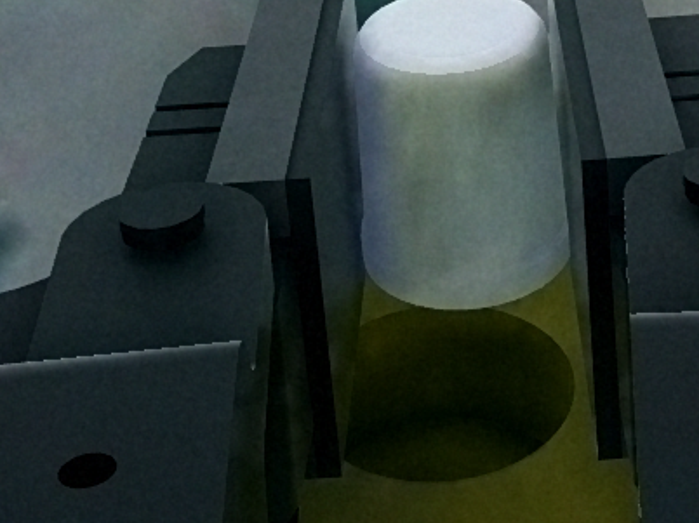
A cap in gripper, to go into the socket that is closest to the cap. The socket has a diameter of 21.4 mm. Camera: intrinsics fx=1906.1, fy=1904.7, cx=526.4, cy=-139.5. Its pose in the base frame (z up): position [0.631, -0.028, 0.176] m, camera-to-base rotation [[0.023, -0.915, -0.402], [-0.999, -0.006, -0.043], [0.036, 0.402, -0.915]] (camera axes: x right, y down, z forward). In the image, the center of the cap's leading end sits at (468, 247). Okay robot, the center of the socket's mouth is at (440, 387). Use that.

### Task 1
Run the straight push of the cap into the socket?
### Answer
Not yet. Move the cap 3 mm left and 3 mm toward the camera. Then guide it straight in.
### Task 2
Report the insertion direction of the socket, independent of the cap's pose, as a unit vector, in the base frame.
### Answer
[-1.00, -0.05, 0.00]
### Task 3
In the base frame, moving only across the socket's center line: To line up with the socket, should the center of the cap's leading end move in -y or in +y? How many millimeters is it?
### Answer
+y, 3 mm
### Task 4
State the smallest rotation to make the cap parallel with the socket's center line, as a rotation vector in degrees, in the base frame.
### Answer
[0, -1, -2]
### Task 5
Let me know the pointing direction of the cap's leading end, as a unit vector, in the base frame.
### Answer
[-1.00, -0.08, 0.01]
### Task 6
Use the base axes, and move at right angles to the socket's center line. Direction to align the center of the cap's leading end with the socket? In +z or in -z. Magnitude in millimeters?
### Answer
+z, 3 mm
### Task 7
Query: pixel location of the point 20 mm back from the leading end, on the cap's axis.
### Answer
(448, 22)
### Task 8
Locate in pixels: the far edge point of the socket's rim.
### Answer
(436, 304)
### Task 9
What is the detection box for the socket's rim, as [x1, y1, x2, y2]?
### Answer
[305, 305, 573, 481]
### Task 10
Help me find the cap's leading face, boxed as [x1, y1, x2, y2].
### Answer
[363, 189, 572, 311]
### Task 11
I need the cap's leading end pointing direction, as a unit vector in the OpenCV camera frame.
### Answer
[0.06, 0.92, 0.39]
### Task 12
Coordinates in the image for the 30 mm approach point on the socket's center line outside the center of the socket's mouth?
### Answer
(421, 58)
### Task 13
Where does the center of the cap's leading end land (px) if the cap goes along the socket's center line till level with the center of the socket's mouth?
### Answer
(473, 359)
